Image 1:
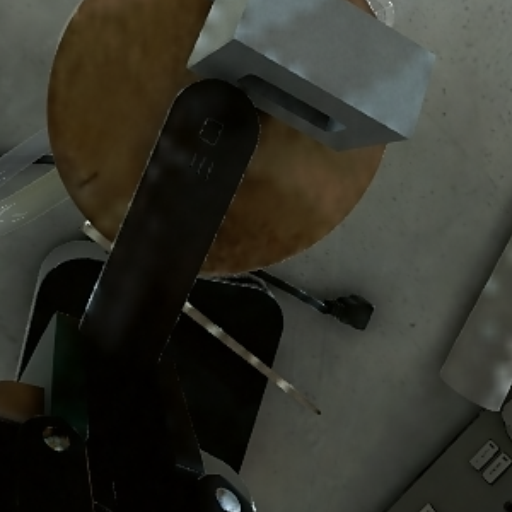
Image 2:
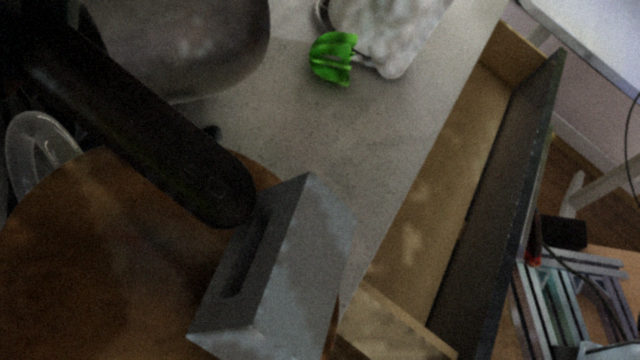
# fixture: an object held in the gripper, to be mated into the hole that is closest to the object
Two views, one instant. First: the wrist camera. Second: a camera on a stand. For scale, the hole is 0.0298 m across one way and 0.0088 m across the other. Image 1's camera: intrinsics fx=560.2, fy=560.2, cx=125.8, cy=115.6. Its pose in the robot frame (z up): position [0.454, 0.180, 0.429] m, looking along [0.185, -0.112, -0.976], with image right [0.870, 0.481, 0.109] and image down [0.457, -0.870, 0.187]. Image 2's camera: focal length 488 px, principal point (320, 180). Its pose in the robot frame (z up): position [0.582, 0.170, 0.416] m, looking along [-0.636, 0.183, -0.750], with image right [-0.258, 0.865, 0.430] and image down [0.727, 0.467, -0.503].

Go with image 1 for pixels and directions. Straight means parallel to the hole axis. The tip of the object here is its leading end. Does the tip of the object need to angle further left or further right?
Further left

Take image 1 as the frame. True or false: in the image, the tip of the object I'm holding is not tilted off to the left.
True

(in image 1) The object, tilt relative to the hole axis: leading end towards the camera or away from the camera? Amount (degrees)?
Towards, 3°

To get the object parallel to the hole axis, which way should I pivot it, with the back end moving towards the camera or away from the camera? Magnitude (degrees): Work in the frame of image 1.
Towards, 3°

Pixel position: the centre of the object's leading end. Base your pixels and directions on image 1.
(232, 85)

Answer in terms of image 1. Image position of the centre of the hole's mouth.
(291, 104)

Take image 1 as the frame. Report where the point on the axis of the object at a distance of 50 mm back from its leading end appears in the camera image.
(151, 267)

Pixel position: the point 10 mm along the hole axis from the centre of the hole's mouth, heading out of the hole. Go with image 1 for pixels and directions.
(279, 139)

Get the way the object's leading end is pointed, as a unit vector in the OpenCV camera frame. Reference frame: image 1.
[0.42, -0.88, 0.22]

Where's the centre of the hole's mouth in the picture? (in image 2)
(247, 251)

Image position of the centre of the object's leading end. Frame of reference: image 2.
(251, 213)

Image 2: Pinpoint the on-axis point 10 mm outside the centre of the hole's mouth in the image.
(222, 230)

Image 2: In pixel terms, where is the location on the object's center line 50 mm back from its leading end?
(112, 101)

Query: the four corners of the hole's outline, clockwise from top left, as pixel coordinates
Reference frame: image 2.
(255, 213), (275, 206), (238, 296), (217, 300)

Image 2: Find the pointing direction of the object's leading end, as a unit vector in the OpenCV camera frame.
[0.67, 0.62, 0.42]

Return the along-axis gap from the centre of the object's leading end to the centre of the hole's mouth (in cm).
0.10 cm

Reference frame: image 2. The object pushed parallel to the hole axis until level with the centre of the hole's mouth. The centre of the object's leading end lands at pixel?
(253, 215)

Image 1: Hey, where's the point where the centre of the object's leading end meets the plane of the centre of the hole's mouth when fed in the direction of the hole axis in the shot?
(233, 82)
